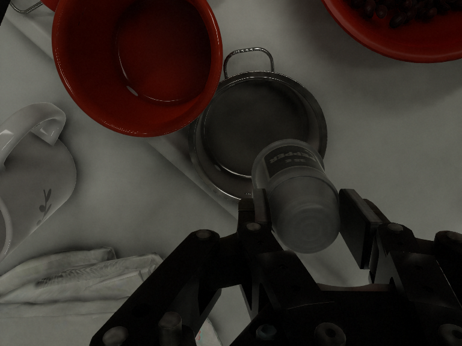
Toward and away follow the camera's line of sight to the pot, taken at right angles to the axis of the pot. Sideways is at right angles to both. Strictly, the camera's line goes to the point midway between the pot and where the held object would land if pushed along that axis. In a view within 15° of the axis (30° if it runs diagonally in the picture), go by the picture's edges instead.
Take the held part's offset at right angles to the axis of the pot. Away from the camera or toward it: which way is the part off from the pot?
away
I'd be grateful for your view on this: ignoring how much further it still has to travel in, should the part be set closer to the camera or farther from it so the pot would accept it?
closer
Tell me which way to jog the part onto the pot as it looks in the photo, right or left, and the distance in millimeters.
Left, 12.1 millimeters
